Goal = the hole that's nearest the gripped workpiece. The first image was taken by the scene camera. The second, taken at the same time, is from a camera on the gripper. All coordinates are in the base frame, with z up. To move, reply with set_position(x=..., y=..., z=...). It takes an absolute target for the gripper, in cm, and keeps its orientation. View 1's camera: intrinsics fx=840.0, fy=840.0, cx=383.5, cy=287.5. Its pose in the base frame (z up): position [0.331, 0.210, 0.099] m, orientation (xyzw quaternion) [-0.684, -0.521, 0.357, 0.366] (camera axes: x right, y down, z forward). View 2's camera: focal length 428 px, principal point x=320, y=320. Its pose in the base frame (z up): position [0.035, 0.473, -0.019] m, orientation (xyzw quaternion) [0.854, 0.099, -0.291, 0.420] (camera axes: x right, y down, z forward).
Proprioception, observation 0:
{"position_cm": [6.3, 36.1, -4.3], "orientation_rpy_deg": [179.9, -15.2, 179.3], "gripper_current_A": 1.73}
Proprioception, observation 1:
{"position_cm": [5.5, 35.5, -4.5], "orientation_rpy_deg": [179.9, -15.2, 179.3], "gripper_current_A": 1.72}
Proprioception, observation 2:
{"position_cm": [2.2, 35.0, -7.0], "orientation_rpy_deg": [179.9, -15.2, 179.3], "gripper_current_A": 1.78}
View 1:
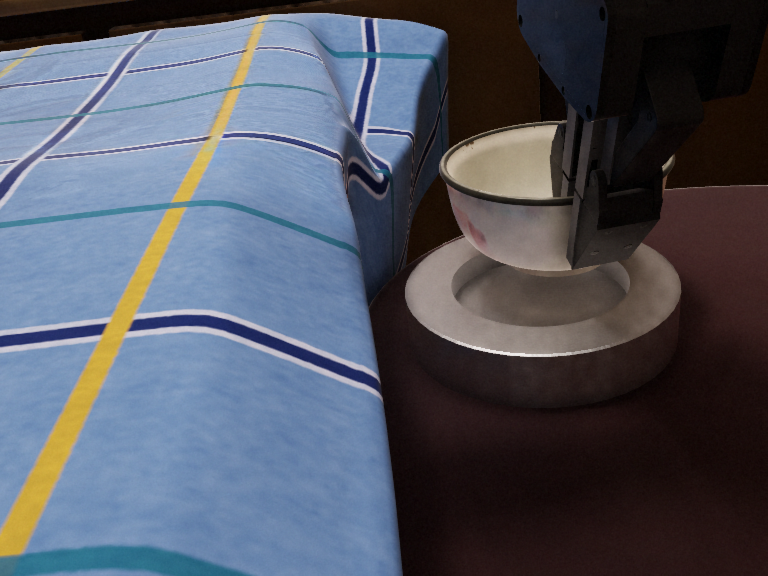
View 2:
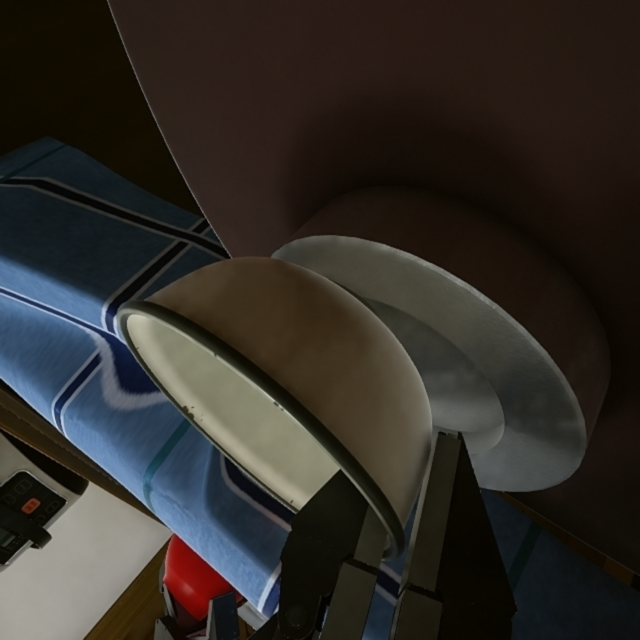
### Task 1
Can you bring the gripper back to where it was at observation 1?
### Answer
set_position(x=5.5, y=35.5, z=-4.5)
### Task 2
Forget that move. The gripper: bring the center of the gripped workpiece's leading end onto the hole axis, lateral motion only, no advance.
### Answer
set_position(x=4.3, y=33.3, z=-7.0)
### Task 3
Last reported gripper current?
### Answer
1.78 A
